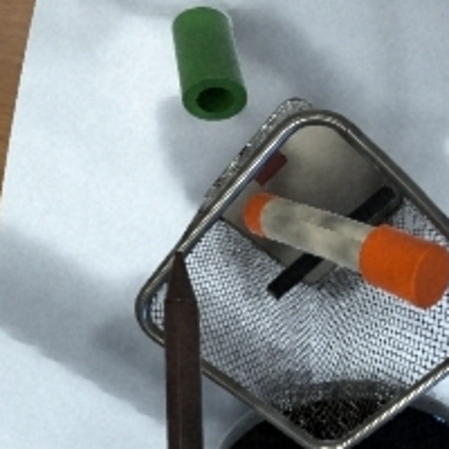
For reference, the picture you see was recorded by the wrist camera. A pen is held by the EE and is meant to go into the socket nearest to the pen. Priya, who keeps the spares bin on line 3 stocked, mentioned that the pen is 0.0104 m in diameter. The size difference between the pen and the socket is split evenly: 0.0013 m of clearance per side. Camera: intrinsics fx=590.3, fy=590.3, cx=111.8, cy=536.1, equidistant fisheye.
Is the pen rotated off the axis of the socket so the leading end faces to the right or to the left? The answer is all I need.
right
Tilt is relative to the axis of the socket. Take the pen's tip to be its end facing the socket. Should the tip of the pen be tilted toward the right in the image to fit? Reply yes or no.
no
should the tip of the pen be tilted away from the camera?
yes
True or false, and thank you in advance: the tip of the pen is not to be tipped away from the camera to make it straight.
False
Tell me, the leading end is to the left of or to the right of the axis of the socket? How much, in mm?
left, 17.4 mm
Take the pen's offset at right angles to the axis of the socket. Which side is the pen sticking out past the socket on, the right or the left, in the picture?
left
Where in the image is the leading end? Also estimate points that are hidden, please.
(178, 251)
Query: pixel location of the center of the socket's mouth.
(215, 100)
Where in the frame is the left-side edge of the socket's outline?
(196, 101)
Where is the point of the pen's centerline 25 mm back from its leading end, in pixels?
(182, 333)
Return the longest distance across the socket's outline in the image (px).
38 px
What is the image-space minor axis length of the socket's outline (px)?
25 px
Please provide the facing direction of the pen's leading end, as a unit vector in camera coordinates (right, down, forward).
[-0.03, -0.99, -0.14]
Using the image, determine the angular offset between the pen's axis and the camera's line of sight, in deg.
71°
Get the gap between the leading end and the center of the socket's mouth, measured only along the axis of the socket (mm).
62.7 mm
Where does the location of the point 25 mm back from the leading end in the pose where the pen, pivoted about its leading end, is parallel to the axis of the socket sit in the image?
(184, 327)
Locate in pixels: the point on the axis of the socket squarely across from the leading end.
(238, 247)
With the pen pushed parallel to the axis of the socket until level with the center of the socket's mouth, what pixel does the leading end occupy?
(163, 104)
